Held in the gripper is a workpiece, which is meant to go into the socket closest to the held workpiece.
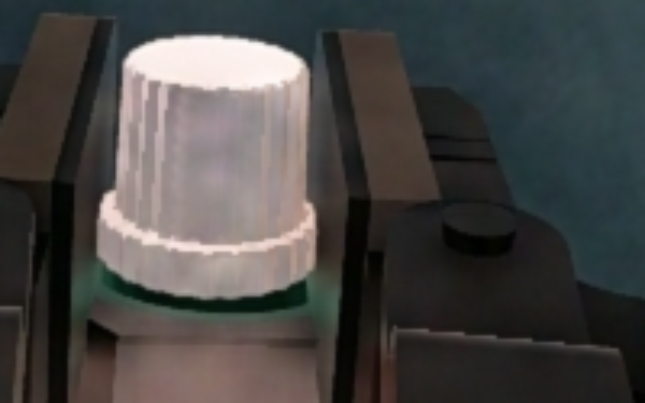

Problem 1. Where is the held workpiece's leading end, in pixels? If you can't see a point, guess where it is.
[206, 254]
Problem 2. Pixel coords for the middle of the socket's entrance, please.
[211, 277]
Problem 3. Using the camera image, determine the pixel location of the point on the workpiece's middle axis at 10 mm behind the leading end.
[212, 144]
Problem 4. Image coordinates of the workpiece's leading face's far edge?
[209, 211]
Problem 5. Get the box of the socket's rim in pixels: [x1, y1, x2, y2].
[96, 245, 326, 313]
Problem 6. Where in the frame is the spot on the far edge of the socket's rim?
[213, 245]
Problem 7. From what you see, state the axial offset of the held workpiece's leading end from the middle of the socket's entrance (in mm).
3.6
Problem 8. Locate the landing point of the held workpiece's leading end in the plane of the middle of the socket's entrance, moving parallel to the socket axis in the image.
[203, 294]
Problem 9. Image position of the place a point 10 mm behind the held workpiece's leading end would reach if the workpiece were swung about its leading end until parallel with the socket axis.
[214, 140]
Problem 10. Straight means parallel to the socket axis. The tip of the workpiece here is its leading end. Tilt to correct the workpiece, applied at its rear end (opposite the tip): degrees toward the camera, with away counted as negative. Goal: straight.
-7.6°
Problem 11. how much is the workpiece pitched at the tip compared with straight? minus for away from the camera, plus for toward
-7.6°
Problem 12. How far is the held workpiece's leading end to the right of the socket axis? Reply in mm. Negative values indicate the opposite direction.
-0.6
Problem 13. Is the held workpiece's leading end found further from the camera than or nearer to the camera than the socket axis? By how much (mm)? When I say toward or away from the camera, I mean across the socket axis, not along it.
5.4 mm nearer
